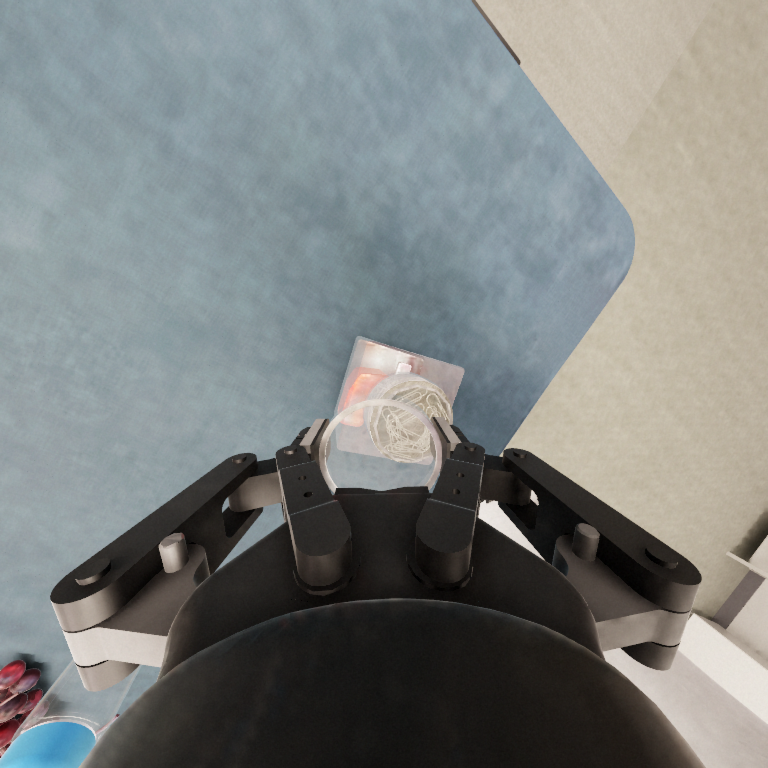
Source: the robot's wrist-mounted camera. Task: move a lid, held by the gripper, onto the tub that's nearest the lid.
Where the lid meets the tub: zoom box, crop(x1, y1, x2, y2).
crop(230, 320, 500, 590)
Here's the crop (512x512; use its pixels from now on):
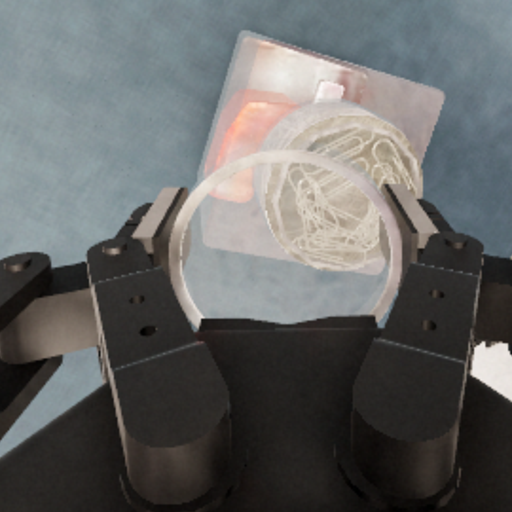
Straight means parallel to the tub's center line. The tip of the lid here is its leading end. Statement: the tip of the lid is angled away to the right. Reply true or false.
true
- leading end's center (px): (285, 242)
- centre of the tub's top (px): (350, 199)
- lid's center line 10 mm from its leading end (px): (286, 259)
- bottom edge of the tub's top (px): (348, 270)
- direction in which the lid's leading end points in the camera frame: [-0.02, -0.22, 0.98]
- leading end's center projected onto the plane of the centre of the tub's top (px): (269, 206)
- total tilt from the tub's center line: 11 degrees
